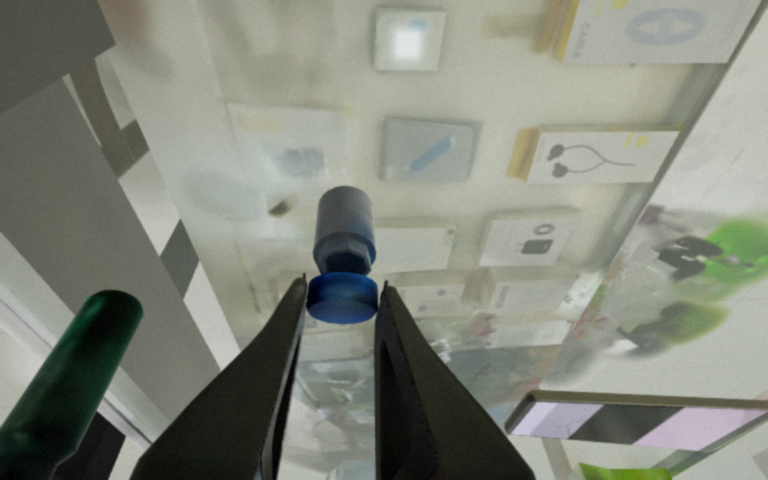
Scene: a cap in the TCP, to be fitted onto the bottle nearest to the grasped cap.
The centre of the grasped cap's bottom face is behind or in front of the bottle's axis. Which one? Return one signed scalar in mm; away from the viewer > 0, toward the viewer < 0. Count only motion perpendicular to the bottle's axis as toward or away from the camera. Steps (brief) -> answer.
Leading end at (343, 287), bottle at (344, 268)
Gap along the axis ≈ 7.0 mm
Pushed straight on, it lands at (343, 274)
Its miss has a component of 5.7 px away from the viewer
Scale that way ≈ 1.78 px/mm
Offset = 5.7 / 1.78 = 3.2 mm
Answer: 3.2

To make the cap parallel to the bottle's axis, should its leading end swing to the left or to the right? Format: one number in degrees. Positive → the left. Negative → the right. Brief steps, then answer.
Leading end at (343, 287)
10 mm back along its center line: (342, 313)
If it were straight, that would be at (343, 309)
The difference has a component of 0.9 px to the left
At about 2.81 px/mm, that's 0.9 / 2.81 = 0.3 mm
Its tail end leans asin(0.3 / 10) = 2° that way, so its leading end points to the right
Answer: 2

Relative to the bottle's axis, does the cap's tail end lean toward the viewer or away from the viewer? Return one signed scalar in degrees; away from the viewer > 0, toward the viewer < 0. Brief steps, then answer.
Leading end at (343, 287)
10 mm back along its center line: (342, 313)
If it were straight, that would be at (343, 309)
The difference has a component of 4.7 px away from the viewer
At about 1.72 px/mm, that's 4.7 / 1.72 = 2.7 mm
Its tail end leans asin(2.7 / 10) = 16° that way, so its leading end points toward the viewer
Answer: 16

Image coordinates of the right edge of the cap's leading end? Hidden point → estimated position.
(377, 289)

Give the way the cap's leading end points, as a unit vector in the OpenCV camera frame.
[-0.01, -0.85, 0.53]

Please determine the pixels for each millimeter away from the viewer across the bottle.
1.8
